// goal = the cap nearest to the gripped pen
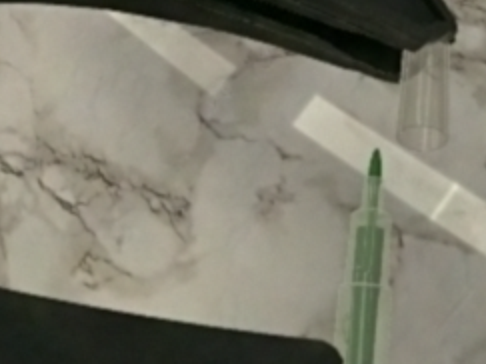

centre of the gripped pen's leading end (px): (377, 147)
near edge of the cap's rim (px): (423, 127)
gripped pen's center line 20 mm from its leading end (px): (368, 249)
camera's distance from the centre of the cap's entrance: 15.7 cm
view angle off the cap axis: 60°
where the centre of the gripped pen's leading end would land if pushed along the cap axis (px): (378, 136)
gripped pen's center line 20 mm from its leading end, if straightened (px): (368, 243)
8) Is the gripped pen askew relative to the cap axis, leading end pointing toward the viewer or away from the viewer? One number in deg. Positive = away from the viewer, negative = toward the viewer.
-11
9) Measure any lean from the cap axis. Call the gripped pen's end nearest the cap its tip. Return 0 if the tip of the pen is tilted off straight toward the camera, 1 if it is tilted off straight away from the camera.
0
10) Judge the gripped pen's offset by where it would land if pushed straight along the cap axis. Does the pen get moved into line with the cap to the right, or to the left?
right
